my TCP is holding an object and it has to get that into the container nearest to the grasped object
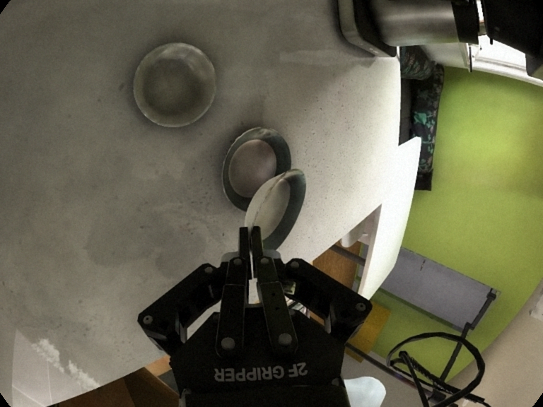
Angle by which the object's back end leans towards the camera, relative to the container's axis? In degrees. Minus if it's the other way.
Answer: -18
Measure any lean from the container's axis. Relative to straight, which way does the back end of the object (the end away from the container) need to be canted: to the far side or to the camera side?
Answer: Camera side
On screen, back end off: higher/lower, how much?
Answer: Lower, 2°
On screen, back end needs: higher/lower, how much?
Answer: Higher, 2°
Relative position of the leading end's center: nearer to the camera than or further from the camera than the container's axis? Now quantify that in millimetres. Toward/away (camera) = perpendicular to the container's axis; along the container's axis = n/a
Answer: Nearer, 2.8 mm
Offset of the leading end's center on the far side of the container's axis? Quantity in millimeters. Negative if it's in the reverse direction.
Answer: -2.8
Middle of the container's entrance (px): (260, 170)
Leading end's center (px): (263, 207)
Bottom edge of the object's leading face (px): (251, 234)
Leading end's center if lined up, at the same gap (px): (278, 176)
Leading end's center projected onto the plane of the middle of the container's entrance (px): (247, 199)
